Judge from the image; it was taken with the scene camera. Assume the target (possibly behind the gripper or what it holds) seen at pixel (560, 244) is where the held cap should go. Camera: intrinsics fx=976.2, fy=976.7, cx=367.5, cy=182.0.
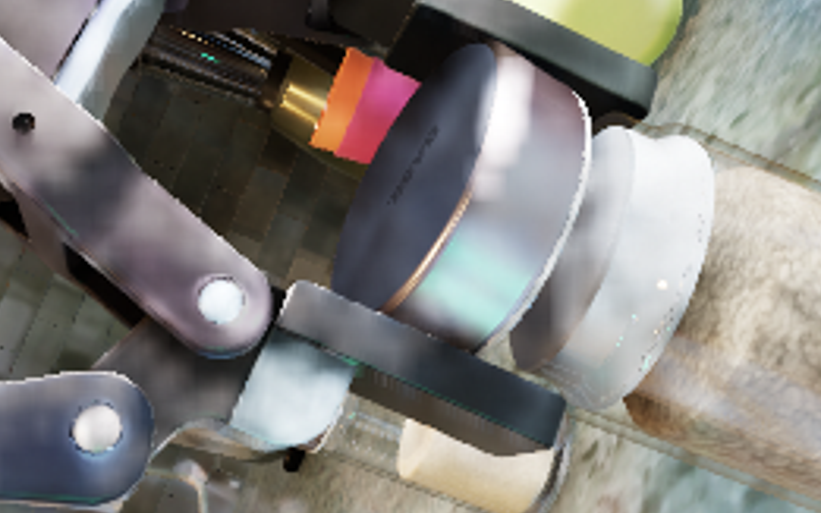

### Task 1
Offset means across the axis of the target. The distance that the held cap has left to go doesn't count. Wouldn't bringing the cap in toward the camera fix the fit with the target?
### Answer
Yes
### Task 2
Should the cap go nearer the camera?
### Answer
Yes
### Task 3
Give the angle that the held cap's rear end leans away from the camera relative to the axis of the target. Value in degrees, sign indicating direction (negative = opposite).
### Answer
-11
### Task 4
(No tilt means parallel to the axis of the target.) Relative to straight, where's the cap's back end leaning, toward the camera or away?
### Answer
It's leaning toward the camera.
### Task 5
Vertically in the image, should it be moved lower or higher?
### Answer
Higher
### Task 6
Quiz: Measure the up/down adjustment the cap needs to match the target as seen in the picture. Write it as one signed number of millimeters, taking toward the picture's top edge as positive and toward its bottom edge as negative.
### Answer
+2 mm
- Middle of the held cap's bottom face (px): (491, 228)
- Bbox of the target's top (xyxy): [497, 111, 634, 380]
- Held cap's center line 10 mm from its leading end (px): (432, 197)
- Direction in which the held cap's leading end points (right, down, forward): [0.85, 0.44, 0.28]
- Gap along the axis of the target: 0.9 cm
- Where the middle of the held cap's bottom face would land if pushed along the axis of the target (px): (550, 252)
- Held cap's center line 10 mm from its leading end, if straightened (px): (426, 202)
